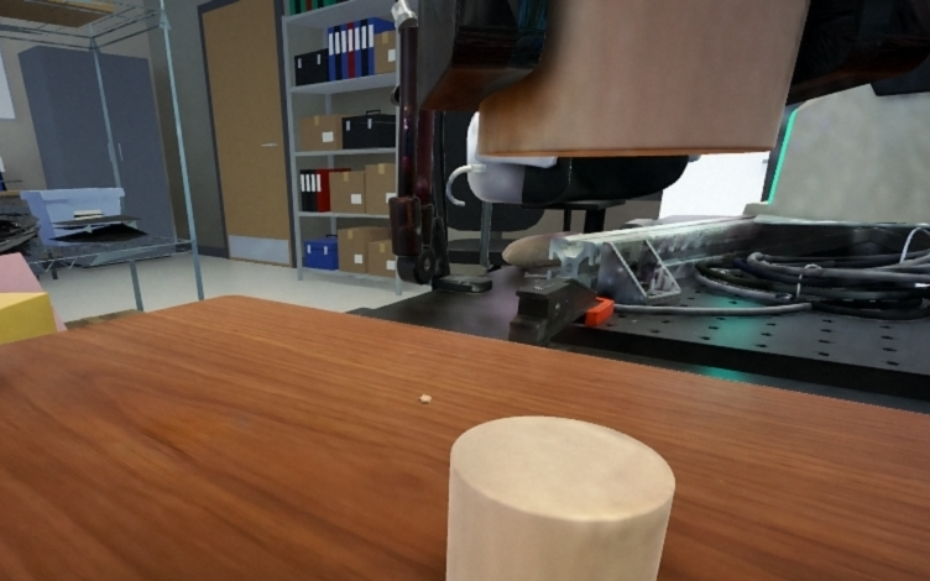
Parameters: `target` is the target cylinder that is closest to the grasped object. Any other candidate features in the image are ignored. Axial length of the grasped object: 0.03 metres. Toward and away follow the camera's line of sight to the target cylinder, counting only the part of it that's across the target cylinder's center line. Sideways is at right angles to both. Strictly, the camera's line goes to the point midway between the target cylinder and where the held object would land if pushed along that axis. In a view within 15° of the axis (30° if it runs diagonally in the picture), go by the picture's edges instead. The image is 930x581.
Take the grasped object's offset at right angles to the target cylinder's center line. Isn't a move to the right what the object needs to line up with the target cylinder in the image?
No

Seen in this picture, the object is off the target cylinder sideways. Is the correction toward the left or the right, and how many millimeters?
Toward the left, 2.1 mm

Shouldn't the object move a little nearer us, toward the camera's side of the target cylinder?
No
